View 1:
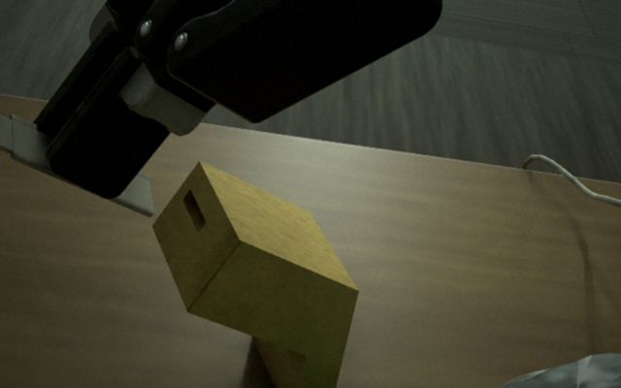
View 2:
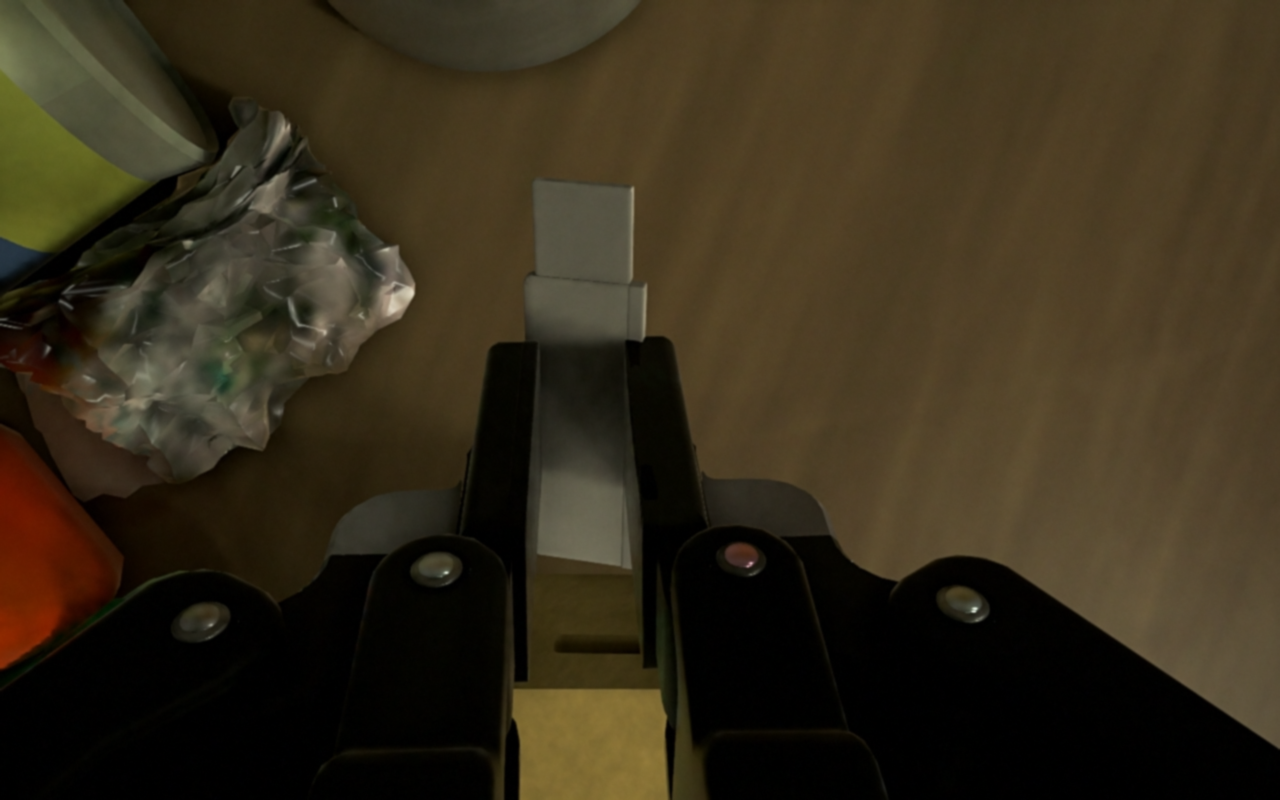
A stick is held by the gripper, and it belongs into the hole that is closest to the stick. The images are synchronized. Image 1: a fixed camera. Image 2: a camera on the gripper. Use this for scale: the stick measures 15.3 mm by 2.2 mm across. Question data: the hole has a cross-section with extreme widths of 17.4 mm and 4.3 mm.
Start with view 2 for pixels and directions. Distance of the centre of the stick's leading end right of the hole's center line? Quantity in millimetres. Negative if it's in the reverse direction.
-4
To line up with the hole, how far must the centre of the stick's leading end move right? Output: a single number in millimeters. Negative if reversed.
4
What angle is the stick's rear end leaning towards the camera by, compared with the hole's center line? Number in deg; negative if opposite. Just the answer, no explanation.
1
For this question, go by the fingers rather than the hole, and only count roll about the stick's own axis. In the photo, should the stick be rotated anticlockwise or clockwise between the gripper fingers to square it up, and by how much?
It should be rotated 15° anticlockwise between the fingers.
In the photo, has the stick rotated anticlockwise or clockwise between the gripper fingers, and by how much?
It has rotated 15° clockwise between the fingers.
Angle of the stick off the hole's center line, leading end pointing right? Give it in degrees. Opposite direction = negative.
1
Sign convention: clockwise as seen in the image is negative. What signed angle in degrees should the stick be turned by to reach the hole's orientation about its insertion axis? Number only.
13
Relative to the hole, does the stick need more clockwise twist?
No.
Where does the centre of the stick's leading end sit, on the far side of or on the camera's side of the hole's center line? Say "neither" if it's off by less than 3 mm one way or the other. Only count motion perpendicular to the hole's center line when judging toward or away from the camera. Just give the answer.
neither
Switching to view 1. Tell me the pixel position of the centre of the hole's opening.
[194, 210]
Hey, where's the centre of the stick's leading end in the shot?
[150, 196]
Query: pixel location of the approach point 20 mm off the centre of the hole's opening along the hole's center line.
[137, 185]
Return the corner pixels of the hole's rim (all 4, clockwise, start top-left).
[190, 188], [206, 221], [198, 233], [182, 199]
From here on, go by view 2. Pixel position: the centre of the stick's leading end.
[584, 557]
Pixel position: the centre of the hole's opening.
[610, 644]
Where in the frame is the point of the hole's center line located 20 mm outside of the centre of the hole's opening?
[614, 540]
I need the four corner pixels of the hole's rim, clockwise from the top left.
[554, 634], [666, 634], [667, 654], [553, 653]
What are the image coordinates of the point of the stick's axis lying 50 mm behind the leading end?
[583, 229]
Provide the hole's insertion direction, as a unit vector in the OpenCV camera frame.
[-0.04, 0.87, 0.50]
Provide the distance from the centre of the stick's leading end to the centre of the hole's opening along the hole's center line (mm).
17 mm
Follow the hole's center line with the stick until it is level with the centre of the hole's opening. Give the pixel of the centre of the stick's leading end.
[582, 645]
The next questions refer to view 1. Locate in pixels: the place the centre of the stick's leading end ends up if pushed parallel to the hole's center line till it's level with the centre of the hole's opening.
[198, 217]
